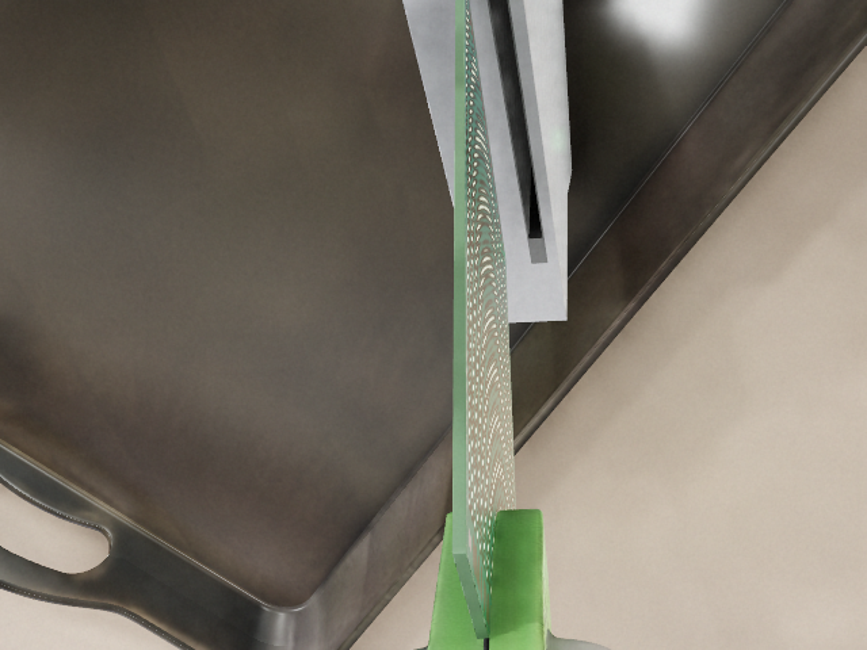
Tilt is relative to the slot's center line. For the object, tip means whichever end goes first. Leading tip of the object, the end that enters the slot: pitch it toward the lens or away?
Toward the lens
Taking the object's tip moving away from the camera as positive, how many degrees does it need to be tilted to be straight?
-5°
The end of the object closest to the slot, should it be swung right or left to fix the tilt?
It should be swung right.
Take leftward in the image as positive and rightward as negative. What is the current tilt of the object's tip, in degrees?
4°
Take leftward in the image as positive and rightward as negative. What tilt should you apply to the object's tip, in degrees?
-4°
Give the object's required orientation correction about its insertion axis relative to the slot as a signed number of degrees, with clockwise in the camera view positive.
-2°
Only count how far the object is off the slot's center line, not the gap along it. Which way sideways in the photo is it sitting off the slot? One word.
left
